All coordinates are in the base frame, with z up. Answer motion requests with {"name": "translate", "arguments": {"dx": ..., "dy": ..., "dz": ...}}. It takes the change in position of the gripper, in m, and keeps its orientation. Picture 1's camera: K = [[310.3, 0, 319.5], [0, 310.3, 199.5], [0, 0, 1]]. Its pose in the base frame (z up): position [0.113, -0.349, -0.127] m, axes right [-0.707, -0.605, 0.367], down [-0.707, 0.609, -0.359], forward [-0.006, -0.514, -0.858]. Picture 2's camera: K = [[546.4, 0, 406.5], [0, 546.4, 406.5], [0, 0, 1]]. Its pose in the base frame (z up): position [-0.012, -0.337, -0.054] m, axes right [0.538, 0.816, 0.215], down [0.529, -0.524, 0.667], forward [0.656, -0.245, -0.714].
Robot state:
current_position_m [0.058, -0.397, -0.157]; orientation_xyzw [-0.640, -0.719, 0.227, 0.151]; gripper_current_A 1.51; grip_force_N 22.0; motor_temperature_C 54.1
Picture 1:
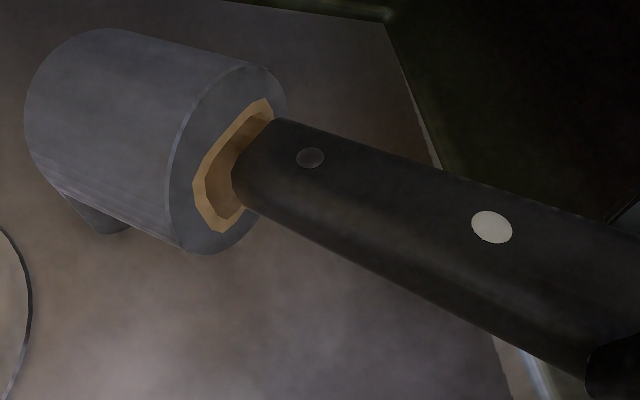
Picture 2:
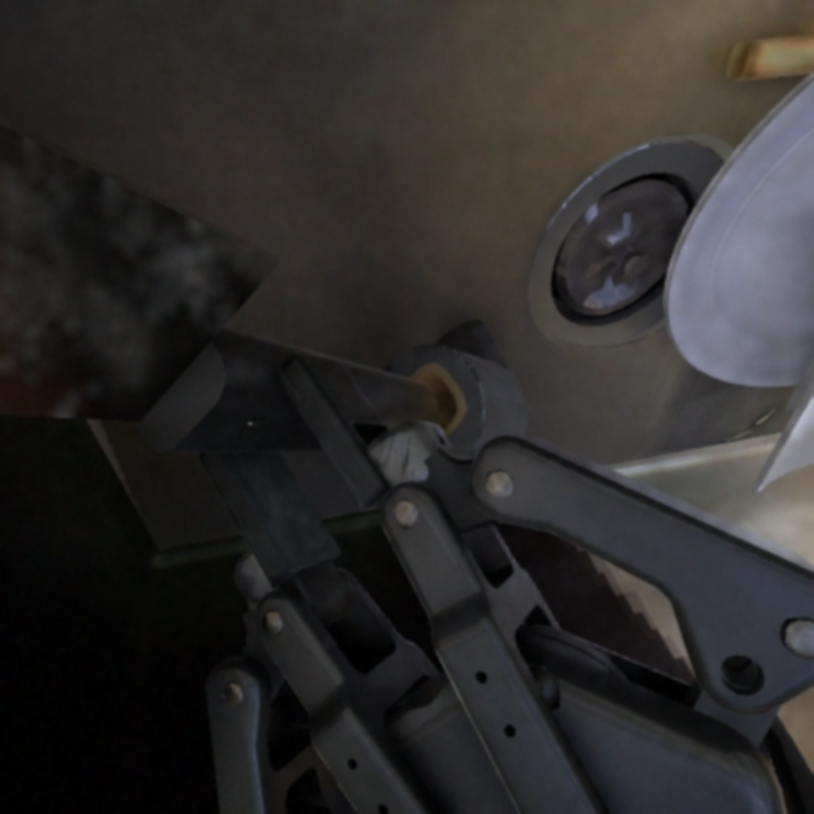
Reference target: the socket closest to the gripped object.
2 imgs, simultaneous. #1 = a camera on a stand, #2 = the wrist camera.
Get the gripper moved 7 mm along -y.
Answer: {"name": "translate", "arguments": {"dx": 0.000, "dy": -0.007, "dz": 0.000}}

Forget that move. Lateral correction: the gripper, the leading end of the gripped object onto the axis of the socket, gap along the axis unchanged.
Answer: {"name": "translate", "arguments": {"dx": 0.000, "dy": 0.004, "dz": 0.002}}
